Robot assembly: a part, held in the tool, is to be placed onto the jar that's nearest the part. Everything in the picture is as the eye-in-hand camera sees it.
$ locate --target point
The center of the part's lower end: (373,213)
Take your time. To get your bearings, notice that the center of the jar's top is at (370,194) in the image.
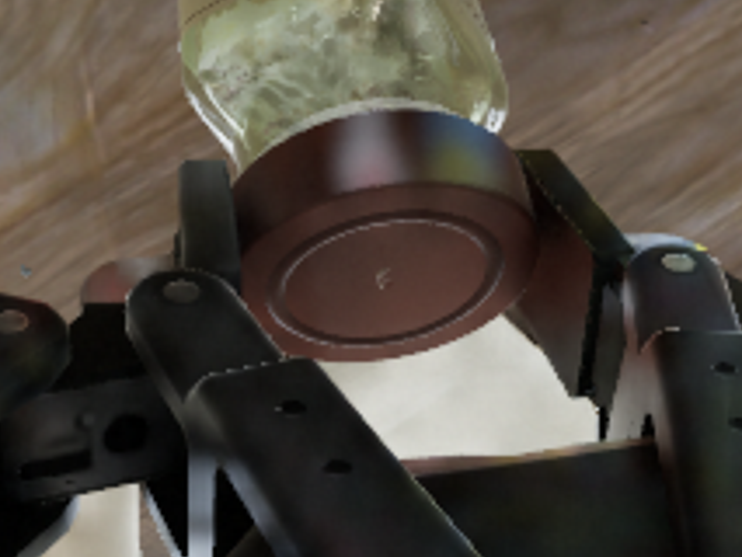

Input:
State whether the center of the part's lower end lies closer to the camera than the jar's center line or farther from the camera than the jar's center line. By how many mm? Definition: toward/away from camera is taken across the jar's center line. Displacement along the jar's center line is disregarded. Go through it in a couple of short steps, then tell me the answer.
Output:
Leading end at (373,213), jar at (370,194)
Gap along the axis ≈ 3.8 mm
Pushed straight on, it lands at (369,194)
Its miss has a component of 0.6 px closer to the camera
Scale that way ≈ 4.49 px/mm
Offset = 0.6 / 4.49 = 0.1 mm
Final answer: Closer, 0.1 mm
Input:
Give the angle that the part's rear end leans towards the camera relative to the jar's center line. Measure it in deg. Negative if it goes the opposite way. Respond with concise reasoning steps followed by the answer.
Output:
If it were straight, the part would be seen about 49° from end-on
It's seen about 54° from end-on
Its rear end leans 54 - 49 = 5° farther from the camera, so its leading end points closer to the camera
Final answer: -5
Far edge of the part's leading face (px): (388,293)
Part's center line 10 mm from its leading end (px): (383,269)
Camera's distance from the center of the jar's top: 16.8 cm
